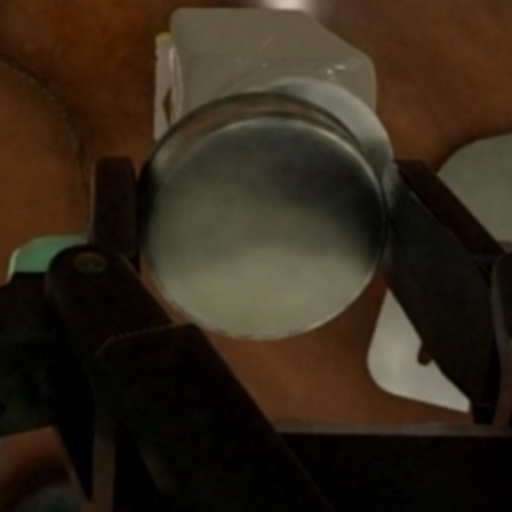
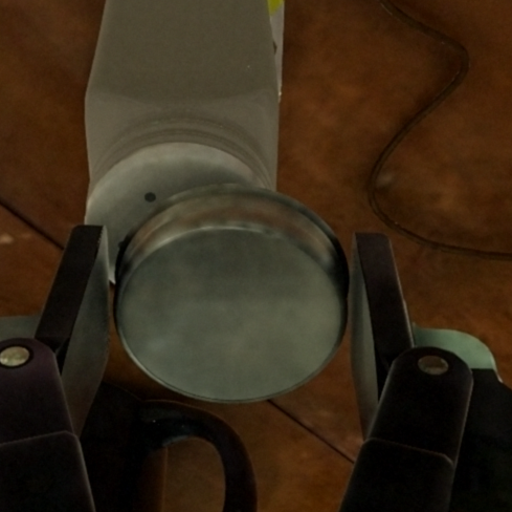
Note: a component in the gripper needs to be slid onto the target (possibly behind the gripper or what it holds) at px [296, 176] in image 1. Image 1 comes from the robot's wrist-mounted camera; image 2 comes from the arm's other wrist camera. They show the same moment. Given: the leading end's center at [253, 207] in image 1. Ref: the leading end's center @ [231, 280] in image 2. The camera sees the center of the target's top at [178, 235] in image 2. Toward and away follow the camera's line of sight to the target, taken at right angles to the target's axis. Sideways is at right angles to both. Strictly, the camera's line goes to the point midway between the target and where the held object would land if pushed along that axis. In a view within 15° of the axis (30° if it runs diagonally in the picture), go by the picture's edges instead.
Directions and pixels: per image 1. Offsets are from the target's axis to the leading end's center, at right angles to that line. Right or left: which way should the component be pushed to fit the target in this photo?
It should be pushed to the right.
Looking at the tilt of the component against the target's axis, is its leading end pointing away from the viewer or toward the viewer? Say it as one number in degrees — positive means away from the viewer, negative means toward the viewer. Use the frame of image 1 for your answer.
-3
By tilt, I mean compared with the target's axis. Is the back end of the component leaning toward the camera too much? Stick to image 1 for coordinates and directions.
No
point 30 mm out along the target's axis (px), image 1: [331, 232]
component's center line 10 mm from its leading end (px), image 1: [263, 229]
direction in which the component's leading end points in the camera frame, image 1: [0.01, -0.27, 0.96]
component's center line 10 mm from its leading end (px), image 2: [230, 315]
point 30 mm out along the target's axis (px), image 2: [172, 339]
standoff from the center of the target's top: 15 mm
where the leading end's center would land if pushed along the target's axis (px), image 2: [231, 231]
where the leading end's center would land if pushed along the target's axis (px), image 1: [242, 181]
